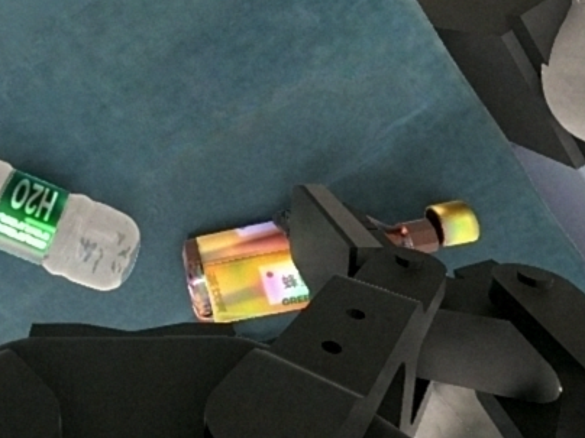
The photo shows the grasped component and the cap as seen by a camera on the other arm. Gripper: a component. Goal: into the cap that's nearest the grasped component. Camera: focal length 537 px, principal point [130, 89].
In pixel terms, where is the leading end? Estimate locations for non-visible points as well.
[429, 234]
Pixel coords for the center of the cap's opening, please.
[434, 226]
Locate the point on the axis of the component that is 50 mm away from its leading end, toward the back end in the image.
[369, 246]
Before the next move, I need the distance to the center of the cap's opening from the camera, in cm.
52.1 cm
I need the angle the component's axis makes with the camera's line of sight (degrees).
69°
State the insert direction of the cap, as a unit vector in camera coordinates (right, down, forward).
[0.98, -0.21, -0.06]
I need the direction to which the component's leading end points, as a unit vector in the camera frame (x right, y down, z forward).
[0.97, -0.22, -0.06]
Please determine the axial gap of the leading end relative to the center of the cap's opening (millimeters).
4 mm
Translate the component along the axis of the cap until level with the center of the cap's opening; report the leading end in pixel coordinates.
[434, 233]
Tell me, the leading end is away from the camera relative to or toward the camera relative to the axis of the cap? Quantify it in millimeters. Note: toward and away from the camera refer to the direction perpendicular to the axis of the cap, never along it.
Hard to tell from this view: probably between 1 mm away and 13 mm away. A closer look or another angle would help.
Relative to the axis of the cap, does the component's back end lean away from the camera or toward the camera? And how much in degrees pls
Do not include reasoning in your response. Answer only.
0°
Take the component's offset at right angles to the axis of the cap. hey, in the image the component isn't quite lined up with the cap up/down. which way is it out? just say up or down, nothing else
down
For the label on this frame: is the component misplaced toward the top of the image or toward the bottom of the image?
Bottom
